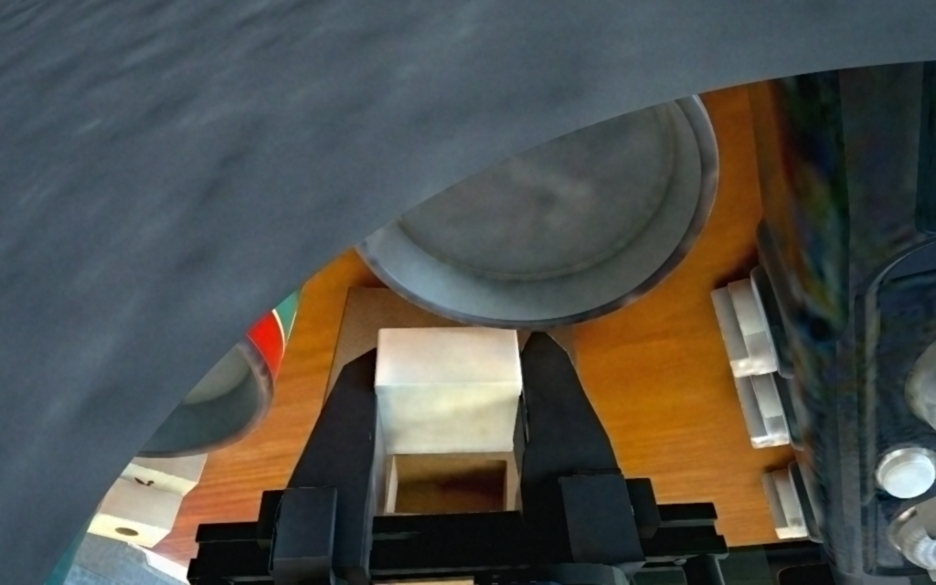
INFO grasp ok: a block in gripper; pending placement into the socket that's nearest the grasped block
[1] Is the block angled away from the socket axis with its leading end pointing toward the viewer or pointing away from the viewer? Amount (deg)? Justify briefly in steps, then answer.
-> Leading end at (448, 425)
20 mm back along its center line: (448, 379)
If it were straight, that would be at (448, 380)
The difference has a component of 1.3 px away from the viewer
At about 3.76 px/mm, that's 1.3 / 3.76 = 0.3 mm
Its rear end leans asin(0.3 / 20) = 1° that way, so its leading end points toward the viewer
So: 1° toward

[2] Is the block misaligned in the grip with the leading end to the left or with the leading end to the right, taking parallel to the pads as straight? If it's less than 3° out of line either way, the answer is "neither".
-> neither

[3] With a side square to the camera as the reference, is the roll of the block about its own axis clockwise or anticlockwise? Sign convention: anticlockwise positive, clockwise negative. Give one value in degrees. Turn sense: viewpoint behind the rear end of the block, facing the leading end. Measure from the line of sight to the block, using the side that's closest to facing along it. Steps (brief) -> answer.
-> Across its leading end, its midline runs from (386, 426) to (510, 423)
Square to the camera, that would run from (386, 426) to (510, 424)
So it's rolled about 0°
So: 0

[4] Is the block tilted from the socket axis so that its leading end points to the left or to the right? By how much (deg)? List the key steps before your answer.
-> Leading end at (448, 425)
20 mm back along its center line: (448, 379)
If it were straight, that would be at (448, 380)
The difference has a component of 0.1 px to the right
At about 4.46 px/mm, that's 0.1 / 4.46 = 0.0 mm
Its rear end leans asin(0.0 / 20) = 0° that way
So: 0°

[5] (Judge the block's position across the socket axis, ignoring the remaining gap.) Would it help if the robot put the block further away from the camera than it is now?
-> No

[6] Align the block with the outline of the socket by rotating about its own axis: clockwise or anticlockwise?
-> clockwise

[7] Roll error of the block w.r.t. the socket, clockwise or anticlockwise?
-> anticlockwise

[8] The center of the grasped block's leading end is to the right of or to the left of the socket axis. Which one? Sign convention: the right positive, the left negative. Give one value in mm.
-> +0.3

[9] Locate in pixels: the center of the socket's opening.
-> (448, 485)

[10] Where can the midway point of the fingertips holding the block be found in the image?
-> (447, 362)

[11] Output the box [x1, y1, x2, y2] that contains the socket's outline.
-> [386, 454, 507, 518]

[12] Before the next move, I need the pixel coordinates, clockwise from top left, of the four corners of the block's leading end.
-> (388, 399), (507, 397), (512, 452), (385, 455)

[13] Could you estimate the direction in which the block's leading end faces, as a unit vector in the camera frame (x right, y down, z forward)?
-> [-0.02, 0.67, 0.74]

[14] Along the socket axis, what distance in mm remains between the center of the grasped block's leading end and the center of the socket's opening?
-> 22.5 mm

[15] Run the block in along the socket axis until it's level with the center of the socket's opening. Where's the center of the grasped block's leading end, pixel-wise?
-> (449, 466)
